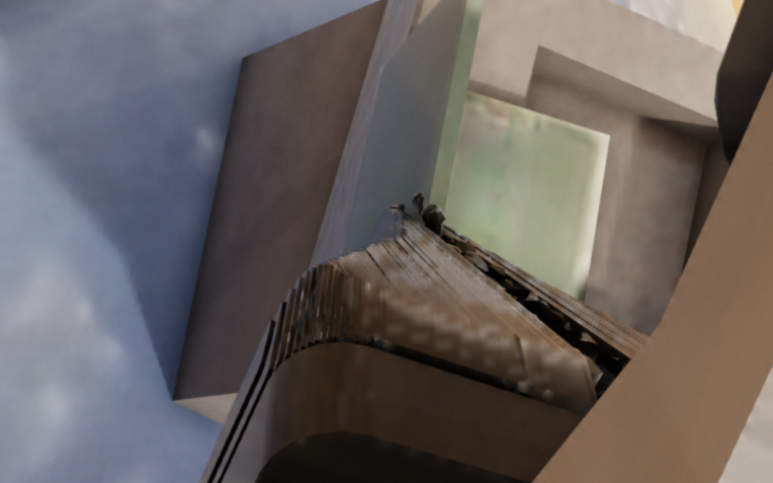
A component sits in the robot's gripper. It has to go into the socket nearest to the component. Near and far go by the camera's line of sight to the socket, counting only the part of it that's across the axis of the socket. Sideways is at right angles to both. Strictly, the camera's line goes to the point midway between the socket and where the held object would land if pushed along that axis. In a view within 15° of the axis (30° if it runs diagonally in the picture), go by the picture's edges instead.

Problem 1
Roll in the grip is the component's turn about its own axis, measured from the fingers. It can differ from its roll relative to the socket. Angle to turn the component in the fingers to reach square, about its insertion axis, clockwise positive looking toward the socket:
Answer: +5.1°
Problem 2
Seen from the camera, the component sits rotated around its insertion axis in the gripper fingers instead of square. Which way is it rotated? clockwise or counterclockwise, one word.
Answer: counterclockwise
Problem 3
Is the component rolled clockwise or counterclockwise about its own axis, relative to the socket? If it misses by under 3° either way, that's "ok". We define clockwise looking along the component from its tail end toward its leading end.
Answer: Counterclockwise
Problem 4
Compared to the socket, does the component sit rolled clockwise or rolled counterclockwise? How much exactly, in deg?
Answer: Counterclockwise, 4.7°
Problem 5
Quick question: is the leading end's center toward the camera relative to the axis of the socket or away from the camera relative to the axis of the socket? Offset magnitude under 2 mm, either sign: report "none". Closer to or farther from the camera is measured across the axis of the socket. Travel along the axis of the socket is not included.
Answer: Toward
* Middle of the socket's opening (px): [616, 201]
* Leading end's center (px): [474, 227]
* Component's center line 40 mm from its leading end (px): [584, 173]
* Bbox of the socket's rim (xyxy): [478, 44, 738, 356]
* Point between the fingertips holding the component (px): [393, 250]
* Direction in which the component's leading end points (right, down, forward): [-0.34, 0.13, 0.93]
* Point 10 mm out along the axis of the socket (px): [645, 188]
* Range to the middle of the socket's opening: 19.0 cm
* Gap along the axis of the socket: 1 mm
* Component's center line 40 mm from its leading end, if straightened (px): [583, 168]
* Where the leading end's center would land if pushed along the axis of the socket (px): [471, 229]
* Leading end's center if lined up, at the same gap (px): [620, 199]
